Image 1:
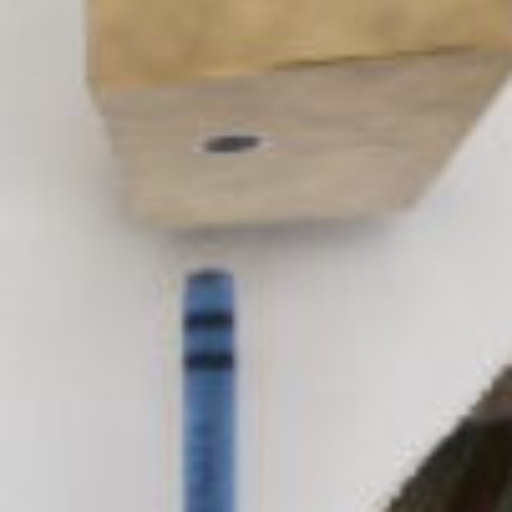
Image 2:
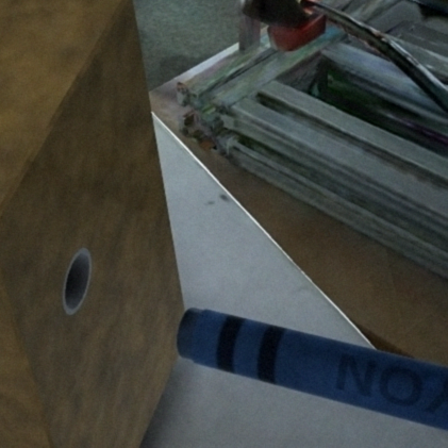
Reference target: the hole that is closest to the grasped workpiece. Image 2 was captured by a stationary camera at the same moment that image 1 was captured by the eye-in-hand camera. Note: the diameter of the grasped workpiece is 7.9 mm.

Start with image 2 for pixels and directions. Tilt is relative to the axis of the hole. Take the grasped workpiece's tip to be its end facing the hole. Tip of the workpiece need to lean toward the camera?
Yes
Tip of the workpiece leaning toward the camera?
No
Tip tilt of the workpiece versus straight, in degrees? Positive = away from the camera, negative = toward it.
+3°
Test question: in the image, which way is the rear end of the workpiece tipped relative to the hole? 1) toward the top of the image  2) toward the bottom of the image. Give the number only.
1
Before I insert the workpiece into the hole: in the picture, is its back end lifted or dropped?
Lifted
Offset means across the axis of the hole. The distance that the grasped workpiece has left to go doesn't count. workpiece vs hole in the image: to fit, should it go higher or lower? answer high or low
high
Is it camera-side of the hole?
Yes.
